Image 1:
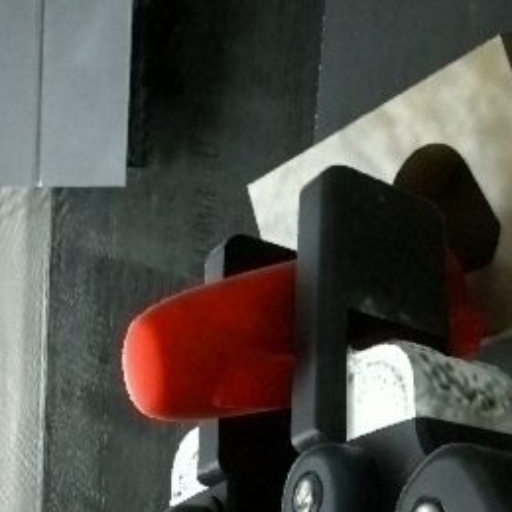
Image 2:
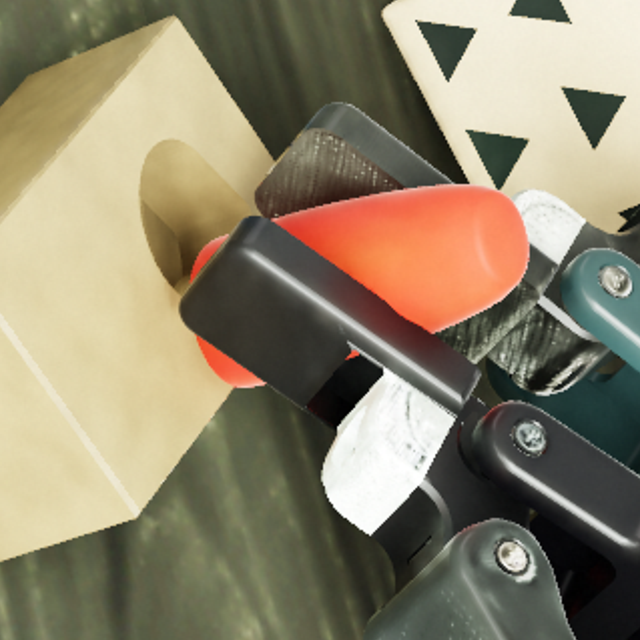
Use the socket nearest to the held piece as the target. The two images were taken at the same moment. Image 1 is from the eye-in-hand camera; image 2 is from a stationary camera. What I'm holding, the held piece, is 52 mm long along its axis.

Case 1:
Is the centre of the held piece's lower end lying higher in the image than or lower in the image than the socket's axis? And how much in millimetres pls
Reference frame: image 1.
lower, 13.9 mm
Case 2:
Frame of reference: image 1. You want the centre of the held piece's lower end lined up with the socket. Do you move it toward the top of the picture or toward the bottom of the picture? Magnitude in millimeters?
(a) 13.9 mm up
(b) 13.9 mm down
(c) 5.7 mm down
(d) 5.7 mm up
a
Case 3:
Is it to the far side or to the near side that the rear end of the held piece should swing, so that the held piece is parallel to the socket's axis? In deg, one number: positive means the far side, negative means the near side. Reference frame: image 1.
-5
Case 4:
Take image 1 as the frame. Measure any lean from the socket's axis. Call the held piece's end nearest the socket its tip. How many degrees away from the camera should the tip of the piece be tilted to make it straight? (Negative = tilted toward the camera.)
5°
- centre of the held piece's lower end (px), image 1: (437, 307)
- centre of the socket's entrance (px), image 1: (437, 219)
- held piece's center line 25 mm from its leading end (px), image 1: (314, 334)
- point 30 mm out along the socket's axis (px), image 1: (298, 229)
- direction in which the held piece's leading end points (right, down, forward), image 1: [0.72, -0.11, 0.69]
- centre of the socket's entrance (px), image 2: (195, 222)
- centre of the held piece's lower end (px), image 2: (241, 313)
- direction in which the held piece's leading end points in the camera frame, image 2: [-0.68, 0.20, 0.71]
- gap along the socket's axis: 1.1 mm
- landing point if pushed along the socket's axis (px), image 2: (235, 315)
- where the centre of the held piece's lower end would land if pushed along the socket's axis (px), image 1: (441, 307)
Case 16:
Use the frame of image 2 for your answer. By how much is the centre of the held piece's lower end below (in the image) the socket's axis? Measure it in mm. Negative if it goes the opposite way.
13.9
